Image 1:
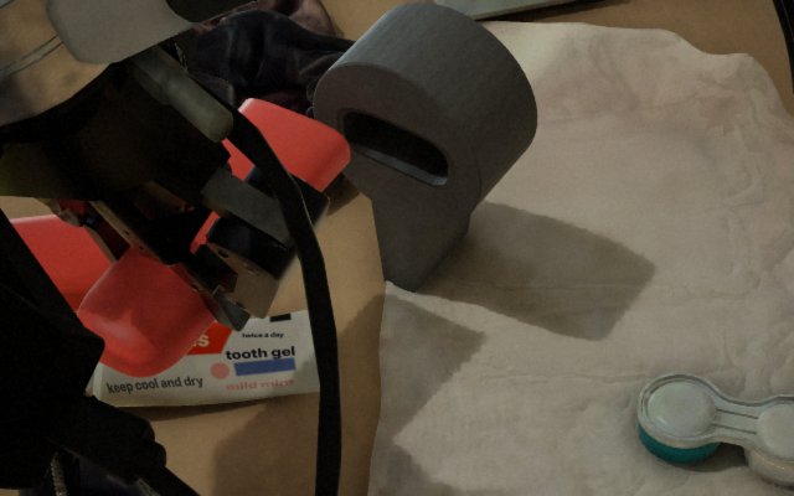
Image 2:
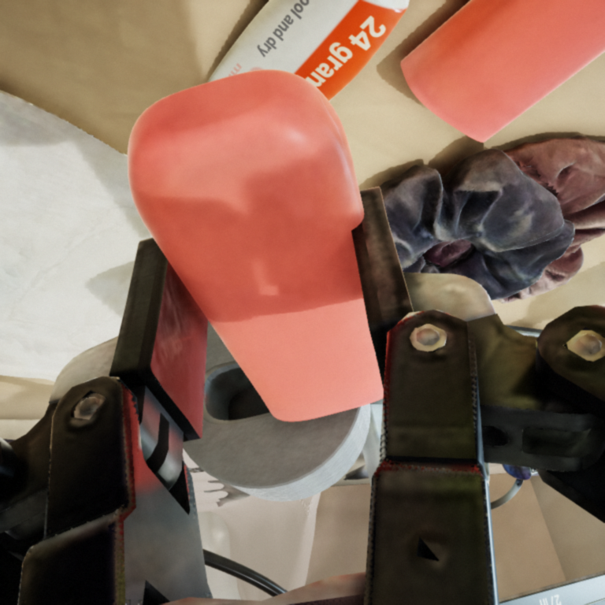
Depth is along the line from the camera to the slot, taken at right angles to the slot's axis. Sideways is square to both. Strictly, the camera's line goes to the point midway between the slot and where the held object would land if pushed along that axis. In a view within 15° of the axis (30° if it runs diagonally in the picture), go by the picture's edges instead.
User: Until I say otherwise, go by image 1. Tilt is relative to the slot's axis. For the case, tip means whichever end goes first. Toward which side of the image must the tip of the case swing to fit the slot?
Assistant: Right
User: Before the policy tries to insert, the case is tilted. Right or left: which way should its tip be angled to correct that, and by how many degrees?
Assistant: Right, 4 degrees
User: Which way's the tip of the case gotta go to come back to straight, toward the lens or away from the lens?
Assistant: Away
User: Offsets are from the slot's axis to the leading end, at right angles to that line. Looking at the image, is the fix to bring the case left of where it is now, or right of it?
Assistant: The fix is to bring it right.
